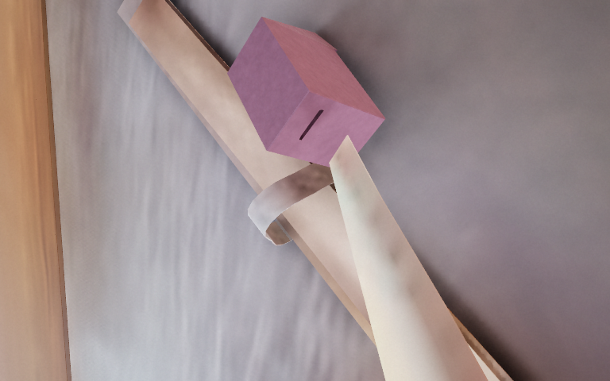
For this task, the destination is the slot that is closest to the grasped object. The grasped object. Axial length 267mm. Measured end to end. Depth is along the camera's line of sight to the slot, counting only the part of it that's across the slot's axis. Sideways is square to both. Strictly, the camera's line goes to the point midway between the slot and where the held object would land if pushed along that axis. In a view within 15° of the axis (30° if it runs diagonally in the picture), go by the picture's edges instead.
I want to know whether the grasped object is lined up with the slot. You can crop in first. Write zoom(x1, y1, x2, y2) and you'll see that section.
zoom(250, 70, 460, 280)
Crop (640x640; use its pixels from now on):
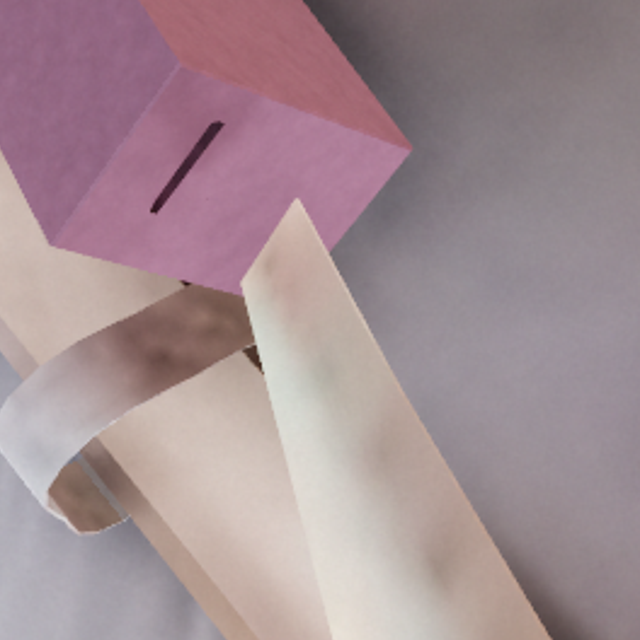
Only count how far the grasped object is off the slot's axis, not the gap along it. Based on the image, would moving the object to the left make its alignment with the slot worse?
No
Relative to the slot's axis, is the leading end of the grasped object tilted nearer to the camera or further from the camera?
further
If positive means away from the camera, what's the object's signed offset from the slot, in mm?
+3.1 mm
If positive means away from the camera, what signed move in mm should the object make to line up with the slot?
-3.1 mm
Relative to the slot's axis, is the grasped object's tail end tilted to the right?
no
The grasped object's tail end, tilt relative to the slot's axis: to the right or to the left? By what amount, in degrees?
left, 4°
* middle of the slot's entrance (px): (184, 167)
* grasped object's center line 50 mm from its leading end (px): (341, 426)
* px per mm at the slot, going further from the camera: 5.7
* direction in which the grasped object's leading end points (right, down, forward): [-0.07, -0.40, 0.91]
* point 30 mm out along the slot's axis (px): (288, 337)
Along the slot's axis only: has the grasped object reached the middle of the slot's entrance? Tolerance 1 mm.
no
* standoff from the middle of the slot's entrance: 14.4 mm
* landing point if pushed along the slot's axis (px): (221, 165)
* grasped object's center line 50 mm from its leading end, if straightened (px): (477, 569)
